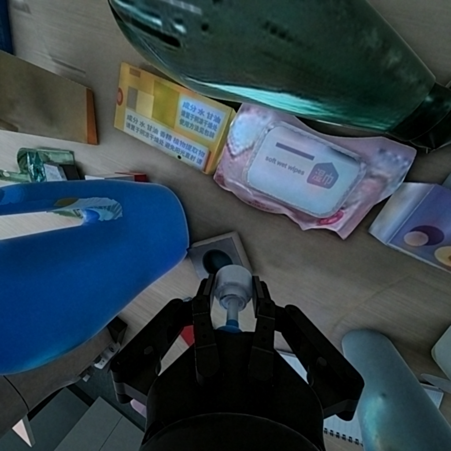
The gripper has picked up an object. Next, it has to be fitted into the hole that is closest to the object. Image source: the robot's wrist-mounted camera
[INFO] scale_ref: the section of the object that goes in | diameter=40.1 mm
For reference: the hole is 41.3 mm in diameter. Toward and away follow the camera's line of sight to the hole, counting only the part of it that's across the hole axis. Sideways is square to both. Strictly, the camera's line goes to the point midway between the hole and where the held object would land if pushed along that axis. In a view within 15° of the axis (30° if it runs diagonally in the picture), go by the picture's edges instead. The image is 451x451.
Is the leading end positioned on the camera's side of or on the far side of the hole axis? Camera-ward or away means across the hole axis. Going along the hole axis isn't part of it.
Camera's side

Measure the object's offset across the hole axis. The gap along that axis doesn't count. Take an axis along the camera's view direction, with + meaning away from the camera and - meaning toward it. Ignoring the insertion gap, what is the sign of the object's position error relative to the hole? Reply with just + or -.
-

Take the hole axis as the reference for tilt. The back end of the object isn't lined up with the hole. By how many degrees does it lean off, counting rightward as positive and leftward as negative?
+18°

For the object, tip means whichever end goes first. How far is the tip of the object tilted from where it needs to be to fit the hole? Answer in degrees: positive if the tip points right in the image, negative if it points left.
-18°

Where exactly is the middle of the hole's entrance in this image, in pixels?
[217, 264]

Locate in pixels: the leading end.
[233, 278]

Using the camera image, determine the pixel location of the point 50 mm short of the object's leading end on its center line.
[232, 321]

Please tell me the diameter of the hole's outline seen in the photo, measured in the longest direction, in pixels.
30 px

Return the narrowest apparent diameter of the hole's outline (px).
24 px

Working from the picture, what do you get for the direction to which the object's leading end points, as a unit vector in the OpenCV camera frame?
[0.06, -0.46, 0.89]

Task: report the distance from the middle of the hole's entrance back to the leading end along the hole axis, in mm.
36.0 mm

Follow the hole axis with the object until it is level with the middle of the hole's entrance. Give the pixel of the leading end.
[241, 262]

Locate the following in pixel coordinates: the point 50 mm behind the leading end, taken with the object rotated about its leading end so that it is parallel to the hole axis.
[216, 312]
